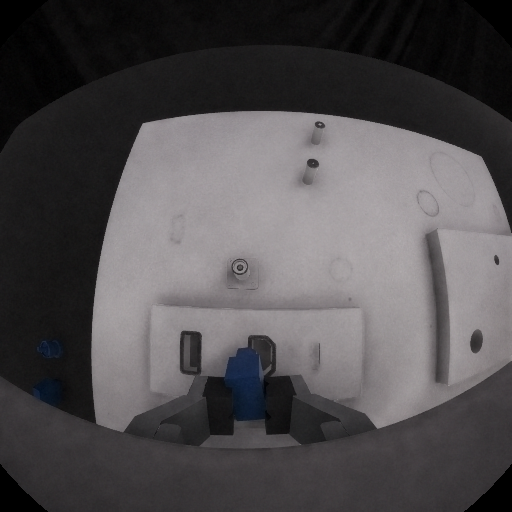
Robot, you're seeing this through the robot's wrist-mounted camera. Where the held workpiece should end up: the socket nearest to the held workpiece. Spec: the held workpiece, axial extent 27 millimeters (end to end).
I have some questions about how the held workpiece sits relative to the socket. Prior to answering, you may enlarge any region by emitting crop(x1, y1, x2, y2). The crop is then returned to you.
crop(200, 320, 300, 420)
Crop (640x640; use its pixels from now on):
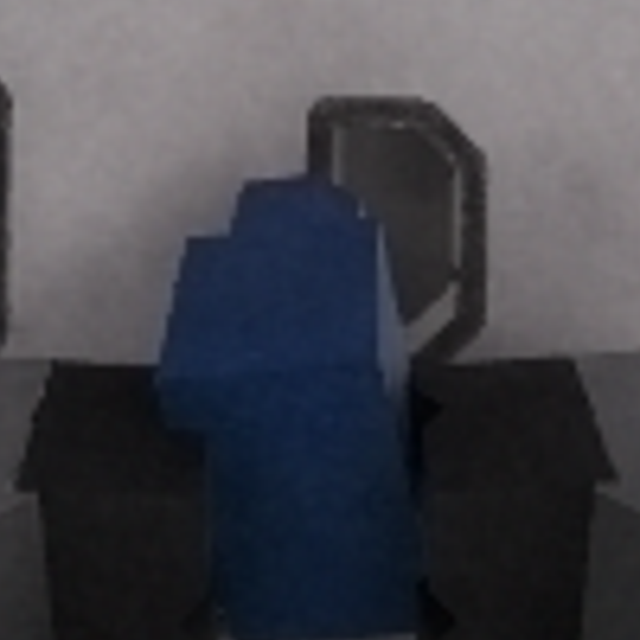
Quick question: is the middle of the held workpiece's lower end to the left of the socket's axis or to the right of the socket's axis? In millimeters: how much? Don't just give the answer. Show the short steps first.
Leading end at (321, 280), socket at (395, 243)
Gap along the axis ≈ 11.0 mm
Pushed straight in, it lands at (328, 255)
Its miss has a component of 67.4 px left
Scale that way ≈ 12.72 px/mm
Offset = 67.4 / 12.72 = 5.3 mm
Answer: 5.3 mm left
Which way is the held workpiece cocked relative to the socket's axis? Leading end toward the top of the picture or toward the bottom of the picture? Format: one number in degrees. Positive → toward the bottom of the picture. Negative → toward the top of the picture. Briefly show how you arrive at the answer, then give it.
Leading end at (321, 280)
20 mm back along its center line: (301, 445)
If it were straight, that would be at (305, 341)
The difference has a component of 109.3 px toward the bottom of the picture
At about 15.68 px/mm, that's 109.3 / 15.68 = 7.0 mm
Its tail end leans asin(7.0 / 20) = 20° that way, so its leading end points toward the top of the picture
Answer: -20
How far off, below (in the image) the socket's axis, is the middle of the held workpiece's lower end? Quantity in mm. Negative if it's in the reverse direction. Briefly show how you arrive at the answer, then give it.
Leading end at (321, 280), socket at (395, 243)
Gap along the axis ≈ 11.0 mm
Pushed straight in, it lands at (328, 255)
Its miss has a component of 12.9 px toward the bottom of the picture
Scale that way ≈ 12.13 px/mm
Offset = 12.9 / 12.13 = 1.1 mm
Answer: 1.1
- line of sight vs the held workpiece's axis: 31°
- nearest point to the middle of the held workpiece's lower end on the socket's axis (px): (396, 266)
